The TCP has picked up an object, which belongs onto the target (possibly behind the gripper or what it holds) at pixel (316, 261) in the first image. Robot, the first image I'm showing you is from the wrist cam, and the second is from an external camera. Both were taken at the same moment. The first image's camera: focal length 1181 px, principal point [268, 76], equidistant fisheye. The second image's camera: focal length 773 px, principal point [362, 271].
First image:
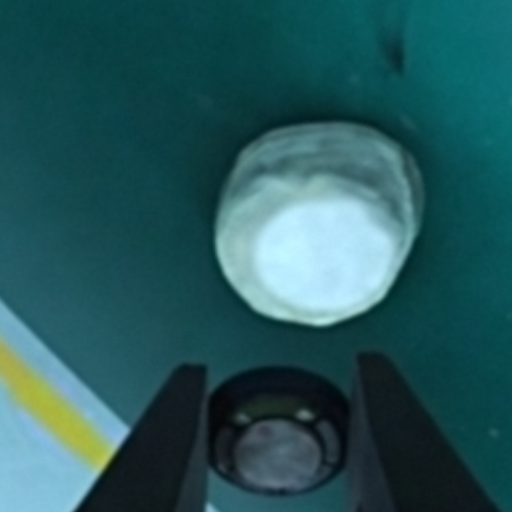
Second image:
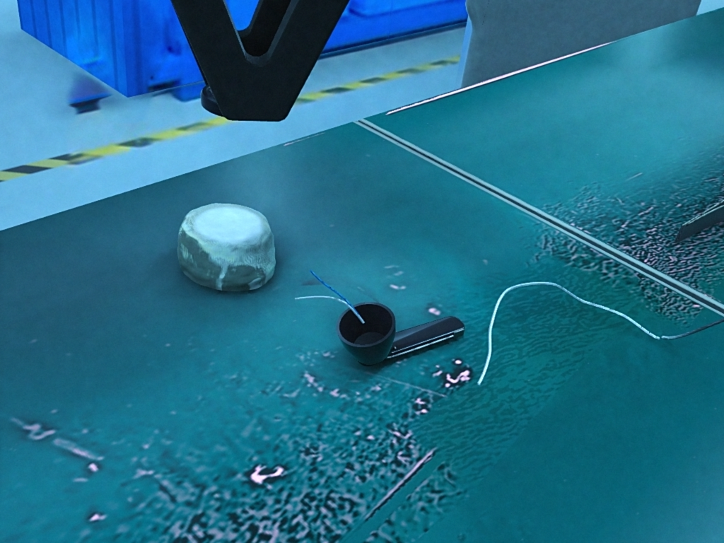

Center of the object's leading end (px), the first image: [277, 424]
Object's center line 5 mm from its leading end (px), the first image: [277, 457]
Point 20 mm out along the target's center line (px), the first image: [320, 370]
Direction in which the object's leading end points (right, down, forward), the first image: [0.02, -0.42, 0.91]
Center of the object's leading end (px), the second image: [234, 105]
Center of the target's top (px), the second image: [226, 221]
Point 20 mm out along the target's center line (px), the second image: [227, 151]
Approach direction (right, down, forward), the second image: [-0.11, 0.81, 0.57]
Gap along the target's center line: 0.0301 m
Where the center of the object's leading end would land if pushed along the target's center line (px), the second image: [231, 212]
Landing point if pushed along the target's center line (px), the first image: [279, 250]

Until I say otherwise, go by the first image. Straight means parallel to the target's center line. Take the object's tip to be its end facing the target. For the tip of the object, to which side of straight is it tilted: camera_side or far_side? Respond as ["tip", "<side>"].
["tip", "far_side"]

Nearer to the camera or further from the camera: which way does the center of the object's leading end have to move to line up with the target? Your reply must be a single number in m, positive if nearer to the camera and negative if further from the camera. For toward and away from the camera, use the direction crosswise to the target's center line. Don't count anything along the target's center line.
-0.0018

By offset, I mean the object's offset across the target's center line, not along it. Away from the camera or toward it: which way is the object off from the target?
toward

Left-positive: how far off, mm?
4.6 mm

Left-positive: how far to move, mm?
-4.6 mm
